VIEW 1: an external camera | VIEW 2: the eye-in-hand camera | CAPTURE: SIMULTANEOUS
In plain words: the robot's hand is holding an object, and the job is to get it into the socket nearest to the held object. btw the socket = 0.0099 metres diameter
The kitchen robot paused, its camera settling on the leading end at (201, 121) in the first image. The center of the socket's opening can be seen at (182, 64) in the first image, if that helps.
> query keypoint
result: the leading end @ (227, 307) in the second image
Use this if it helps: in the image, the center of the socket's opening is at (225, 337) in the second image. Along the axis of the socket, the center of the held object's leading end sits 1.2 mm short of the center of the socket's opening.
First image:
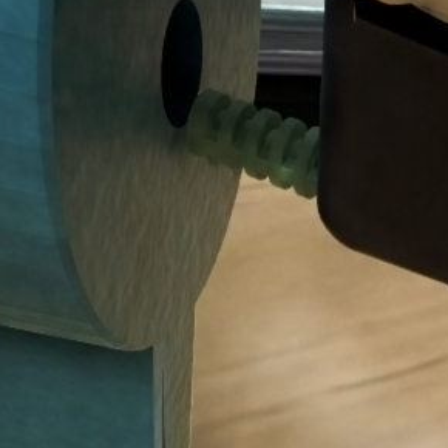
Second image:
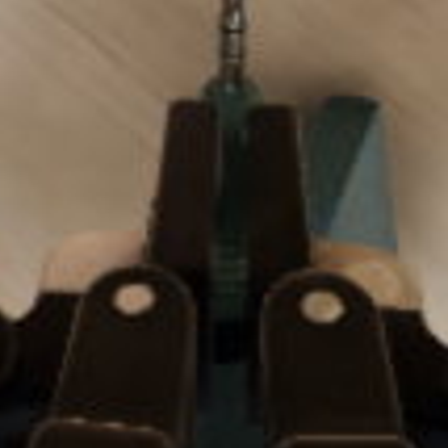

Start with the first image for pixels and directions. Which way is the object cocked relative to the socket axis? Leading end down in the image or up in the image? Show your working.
Leading end at (201, 121)
10 mm back along its center line: (315, 164)
If it were straight, that would be at (321, 151)
The difference has a component of 13.9 px down in the image
At about 12.11 px/mm, that's 13.9 / 12.11 = 1.1 mm
Its back end leans asin(1.1 / 10) = 6° that way, so its leading end points up in the image
Final answer: Up
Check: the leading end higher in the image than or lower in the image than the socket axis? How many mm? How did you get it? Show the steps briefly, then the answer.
Leading end at (201, 121), socket at (182, 64)
Gap along the axis ≈ 1.2 mm
Pushed straight in, it lands at (187, 118)
Its miss has a component of 51.8 px down in the image
Scale that way ≈ 12.8 px/mm
Offset = 51.8 / 12.8 = 4.0 mm
Final answer: Lower, 4.0 mm
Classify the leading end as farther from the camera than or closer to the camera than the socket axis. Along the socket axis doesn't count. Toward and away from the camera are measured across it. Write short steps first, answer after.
The first image: leading end at (201, 121), socket at (182, 64)
The second image: leading end at (227, 307), socket at (225, 337)
Let g be the gap along the axis, d the offset away from the first image's camera, and s the offset downward in the first image
s ≈ 4.0 mm
In the first image it looks 1.8 mm out along the axis: 0.95 g + 0.3 d - 0.01 s = 1.8
In the second image it looks 1.1 mm across the axis (right is positive): -0.72 d + 0.69 s = 1.1
Solving: g = 1.2 mm, d = 2.3 mm
Final answer: Farther
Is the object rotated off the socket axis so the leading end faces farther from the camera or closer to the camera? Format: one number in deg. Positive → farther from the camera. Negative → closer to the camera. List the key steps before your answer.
If it were straight, the object would be seen about 74° from end-on
It's seen about 68° from end-on
Its back end leans 74 - 68 = 6° closer to the camera, so its leading end points farther from the camera
Final answer: 6
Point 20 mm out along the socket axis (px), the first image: (429, 127)
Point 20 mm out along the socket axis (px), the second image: (203, 221)
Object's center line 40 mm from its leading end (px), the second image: (232, 60)
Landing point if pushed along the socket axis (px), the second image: (228, 313)
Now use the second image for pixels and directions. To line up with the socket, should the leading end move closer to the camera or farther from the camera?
Closer
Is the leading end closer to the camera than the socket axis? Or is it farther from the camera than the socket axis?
Farther
